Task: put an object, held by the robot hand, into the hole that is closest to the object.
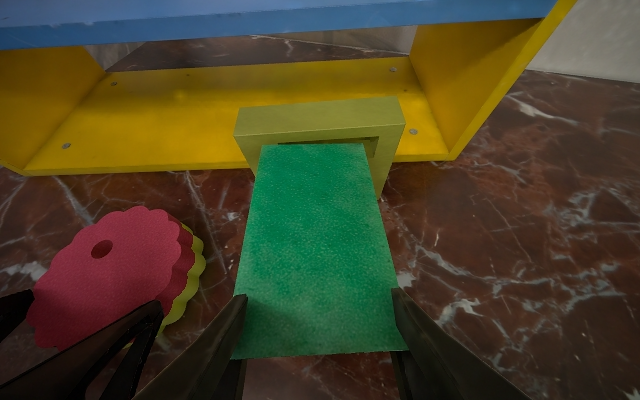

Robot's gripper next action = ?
Tilt the object's back end 7 deg farther from the camera, pivoting on its leading end. Twist it 4 deg counterclockwise, as seen from its back end. Shift the object 11 mm right. Then guide it straight in.

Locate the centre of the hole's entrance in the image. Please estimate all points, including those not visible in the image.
(328, 150)

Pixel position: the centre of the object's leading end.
(313, 155)

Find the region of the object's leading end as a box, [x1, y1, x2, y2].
[262, 142, 363, 167]

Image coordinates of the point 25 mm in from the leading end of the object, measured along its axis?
(314, 181)

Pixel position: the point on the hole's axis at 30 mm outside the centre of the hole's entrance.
(330, 185)

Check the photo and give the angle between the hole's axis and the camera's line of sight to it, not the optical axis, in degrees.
47

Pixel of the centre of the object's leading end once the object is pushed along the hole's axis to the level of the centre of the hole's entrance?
(313, 151)

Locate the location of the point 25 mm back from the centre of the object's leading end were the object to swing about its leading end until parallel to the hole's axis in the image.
(313, 184)
